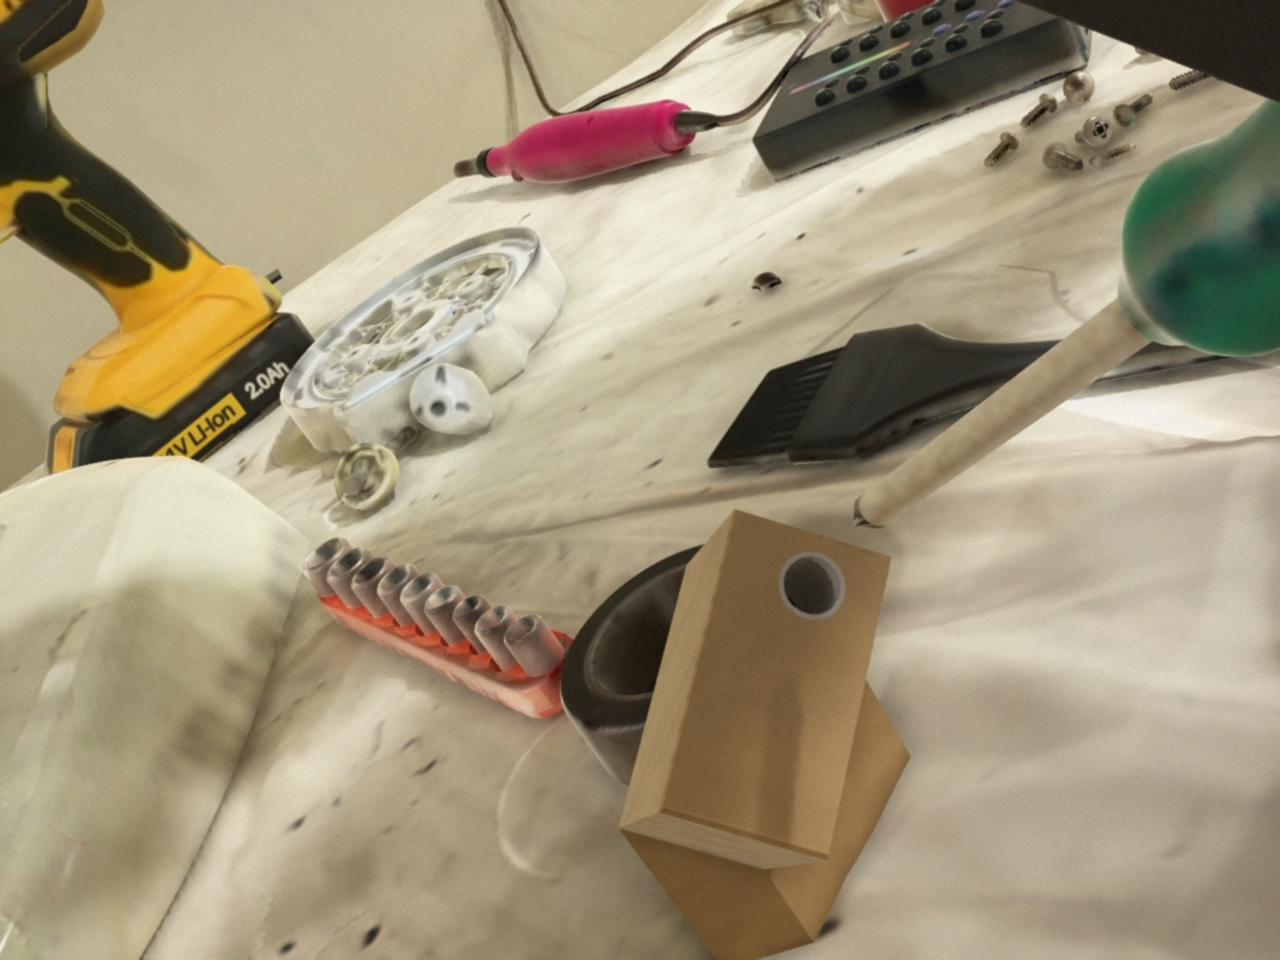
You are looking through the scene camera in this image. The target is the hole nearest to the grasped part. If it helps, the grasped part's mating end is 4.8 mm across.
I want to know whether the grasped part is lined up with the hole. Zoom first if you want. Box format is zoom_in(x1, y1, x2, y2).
zoom_in(710, 460, 990, 740)
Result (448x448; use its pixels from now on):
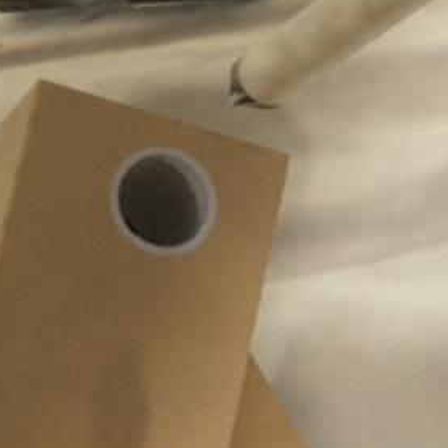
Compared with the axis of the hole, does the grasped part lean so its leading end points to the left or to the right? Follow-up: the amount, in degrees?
3 deg left
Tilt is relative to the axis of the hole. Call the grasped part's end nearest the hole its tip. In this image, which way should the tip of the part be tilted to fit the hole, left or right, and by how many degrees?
Right, 3 degrees
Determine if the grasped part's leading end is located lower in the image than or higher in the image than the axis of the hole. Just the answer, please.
higher
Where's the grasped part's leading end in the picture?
(236, 98)
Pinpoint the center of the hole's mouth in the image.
(163, 200)
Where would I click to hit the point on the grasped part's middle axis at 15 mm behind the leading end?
(307, 47)
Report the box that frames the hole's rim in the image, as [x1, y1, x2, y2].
[117, 154, 208, 247]
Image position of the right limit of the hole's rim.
(209, 202)
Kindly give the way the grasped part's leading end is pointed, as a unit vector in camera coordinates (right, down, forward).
[-0.21, 0.28, 0.94]
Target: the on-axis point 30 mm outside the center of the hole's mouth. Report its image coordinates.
(271, 116)
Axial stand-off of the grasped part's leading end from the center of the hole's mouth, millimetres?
22.7 mm
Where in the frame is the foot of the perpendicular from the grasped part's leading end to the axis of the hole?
(242, 139)
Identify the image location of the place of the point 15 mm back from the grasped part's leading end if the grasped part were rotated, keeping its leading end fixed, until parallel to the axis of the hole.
(298, 46)
